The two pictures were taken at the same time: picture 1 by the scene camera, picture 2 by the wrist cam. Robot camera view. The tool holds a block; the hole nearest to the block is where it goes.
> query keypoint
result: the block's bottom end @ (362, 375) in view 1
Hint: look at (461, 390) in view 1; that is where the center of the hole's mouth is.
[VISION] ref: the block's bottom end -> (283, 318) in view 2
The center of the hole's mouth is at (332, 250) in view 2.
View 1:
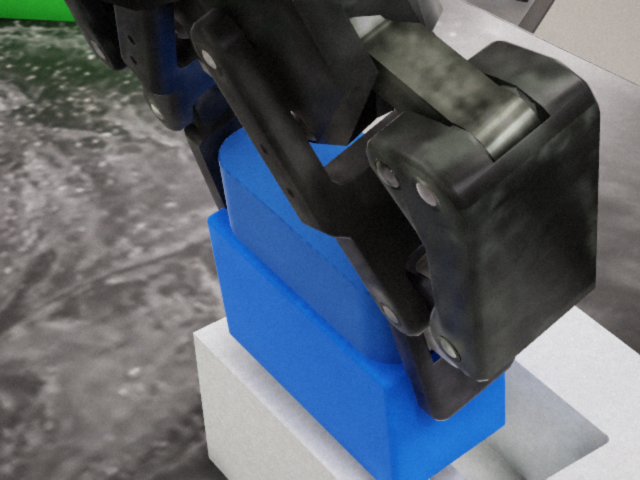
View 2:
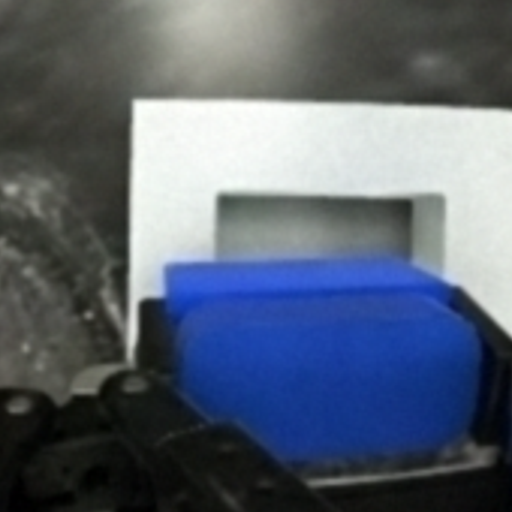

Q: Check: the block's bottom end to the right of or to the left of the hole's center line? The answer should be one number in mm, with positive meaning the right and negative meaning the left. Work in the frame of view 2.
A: -14
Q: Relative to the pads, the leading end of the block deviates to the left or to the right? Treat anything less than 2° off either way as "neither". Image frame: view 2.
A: neither
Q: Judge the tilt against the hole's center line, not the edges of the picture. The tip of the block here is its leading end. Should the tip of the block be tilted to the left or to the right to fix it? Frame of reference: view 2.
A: The tip should be tilted to the right.
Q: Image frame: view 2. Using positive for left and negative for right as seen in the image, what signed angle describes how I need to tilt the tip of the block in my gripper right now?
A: -5°
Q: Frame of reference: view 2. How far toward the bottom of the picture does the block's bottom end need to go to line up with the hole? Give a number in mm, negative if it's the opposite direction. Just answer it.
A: -18
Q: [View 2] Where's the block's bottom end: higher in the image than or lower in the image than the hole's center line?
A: Lower
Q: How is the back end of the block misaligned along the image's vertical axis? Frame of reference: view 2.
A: Tilted down
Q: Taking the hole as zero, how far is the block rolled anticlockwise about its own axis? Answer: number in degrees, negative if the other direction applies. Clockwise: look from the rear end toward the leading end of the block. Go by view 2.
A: 2
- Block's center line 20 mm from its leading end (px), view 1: (356, 317)
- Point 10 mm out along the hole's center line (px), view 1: (461, 357)
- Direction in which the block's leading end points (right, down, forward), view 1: [0.09, 0.69, 0.72]
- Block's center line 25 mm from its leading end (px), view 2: (302, 344)
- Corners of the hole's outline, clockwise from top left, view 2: (215, 188), (445, 193), (442, 310), (213, 308)
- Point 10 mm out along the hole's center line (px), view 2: (338, 252)
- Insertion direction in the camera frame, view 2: [0.09, 0.02, 1.00]
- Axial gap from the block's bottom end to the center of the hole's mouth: 5 mm
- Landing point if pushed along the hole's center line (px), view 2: (282, 315)
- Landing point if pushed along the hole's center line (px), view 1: (363, 391)
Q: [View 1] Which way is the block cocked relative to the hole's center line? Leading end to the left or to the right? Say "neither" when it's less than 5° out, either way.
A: neither
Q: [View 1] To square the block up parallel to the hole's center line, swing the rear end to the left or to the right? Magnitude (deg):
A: Right, 2°
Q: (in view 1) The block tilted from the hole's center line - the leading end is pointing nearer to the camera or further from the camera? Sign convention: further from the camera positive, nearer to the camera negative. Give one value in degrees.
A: 8
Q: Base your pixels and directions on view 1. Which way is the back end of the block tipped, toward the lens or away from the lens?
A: Toward the lens
